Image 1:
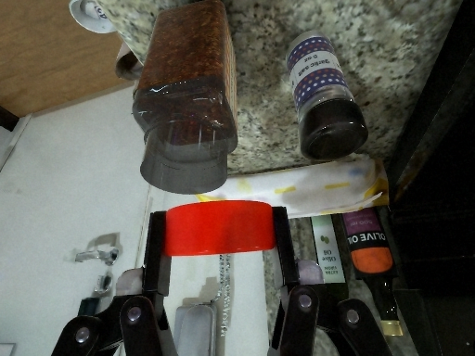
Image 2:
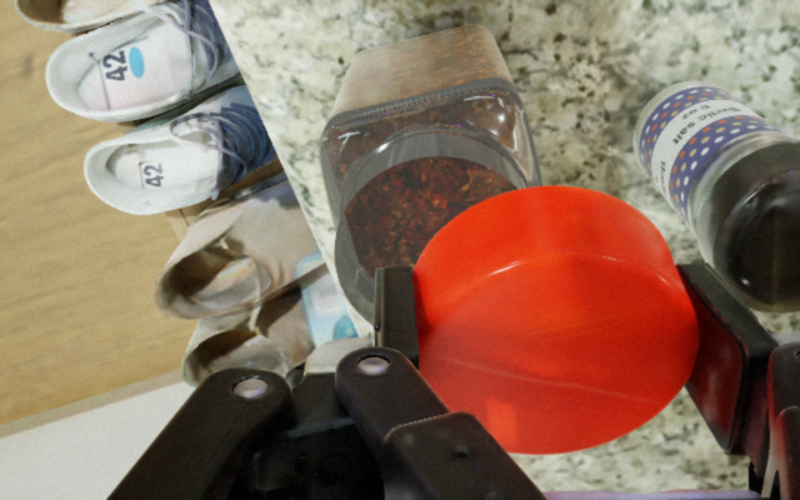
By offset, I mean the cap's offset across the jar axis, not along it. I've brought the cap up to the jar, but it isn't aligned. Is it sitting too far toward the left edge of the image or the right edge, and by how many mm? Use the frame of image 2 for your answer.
The right edge, 21.0 mm
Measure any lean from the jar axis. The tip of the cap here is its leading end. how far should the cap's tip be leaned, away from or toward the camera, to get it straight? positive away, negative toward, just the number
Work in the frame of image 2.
+14°
